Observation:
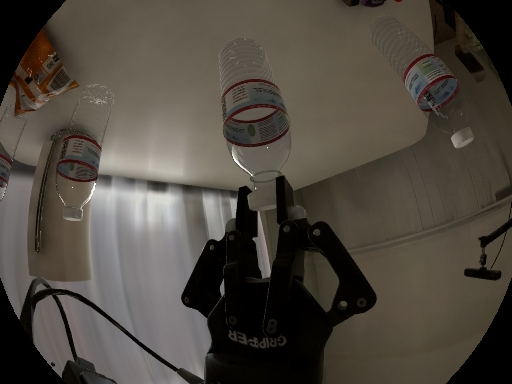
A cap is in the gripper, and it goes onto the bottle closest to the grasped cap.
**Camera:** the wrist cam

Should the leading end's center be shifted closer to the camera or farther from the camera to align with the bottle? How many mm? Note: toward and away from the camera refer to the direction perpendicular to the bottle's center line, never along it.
Hard to tell from this view: probably between 6 mm closer and 7 mm farther. I'd look again from closer, or from another side.
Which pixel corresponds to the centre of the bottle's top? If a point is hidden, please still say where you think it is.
[268, 188]
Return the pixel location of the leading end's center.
[264, 193]
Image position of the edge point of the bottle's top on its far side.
[268, 192]
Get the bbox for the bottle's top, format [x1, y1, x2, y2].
[254, 184, 281, 192]
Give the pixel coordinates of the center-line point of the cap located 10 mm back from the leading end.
[266, 205]
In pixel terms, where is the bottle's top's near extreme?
[267, 184]
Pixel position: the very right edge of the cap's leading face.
[282, 190]
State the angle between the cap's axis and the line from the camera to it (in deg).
76.1°
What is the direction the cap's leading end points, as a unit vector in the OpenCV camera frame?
[-0.15, -0.96, 0.25]
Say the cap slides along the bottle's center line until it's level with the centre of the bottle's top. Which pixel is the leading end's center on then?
[263, 187]
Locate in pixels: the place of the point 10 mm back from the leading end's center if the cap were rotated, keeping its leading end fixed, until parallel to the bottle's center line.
[266, 205]
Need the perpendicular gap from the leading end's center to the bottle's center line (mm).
5 mm
